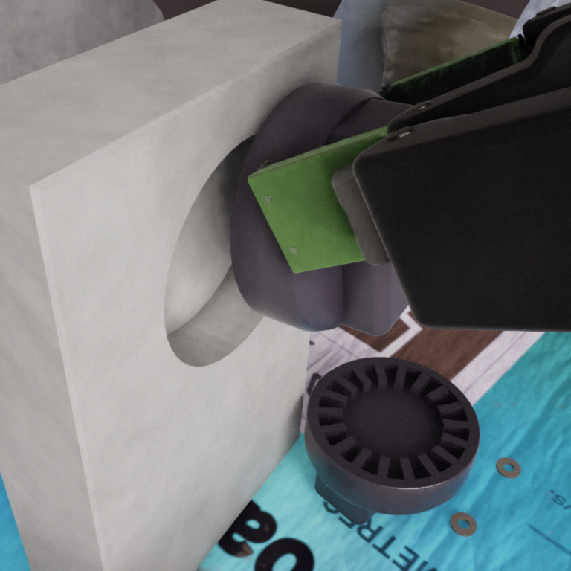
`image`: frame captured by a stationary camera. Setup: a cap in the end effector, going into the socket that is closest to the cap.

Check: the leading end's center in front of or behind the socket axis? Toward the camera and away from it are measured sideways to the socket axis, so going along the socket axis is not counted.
behind
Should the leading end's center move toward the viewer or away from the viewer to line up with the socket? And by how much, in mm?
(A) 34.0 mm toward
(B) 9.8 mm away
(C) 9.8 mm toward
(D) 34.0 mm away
C
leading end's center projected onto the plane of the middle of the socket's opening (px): [283, 197]
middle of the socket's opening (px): [244, 252]
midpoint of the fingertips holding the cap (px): [332, 172]
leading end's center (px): [300, 203]
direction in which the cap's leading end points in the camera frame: [-0.83, -0.27, 0.48]
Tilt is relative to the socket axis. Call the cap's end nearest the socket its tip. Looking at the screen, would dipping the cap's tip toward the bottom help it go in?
No
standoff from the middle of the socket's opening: 5.5 mm
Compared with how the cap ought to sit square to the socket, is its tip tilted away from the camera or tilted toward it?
Away from the camera
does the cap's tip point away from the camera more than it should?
yes
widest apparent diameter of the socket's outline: 251 px
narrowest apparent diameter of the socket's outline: 115 px
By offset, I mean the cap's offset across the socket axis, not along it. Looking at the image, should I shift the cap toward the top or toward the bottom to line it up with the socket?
Shift it toward the bottom of the image.
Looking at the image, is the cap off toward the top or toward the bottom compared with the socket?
It's off toward the top of the image.
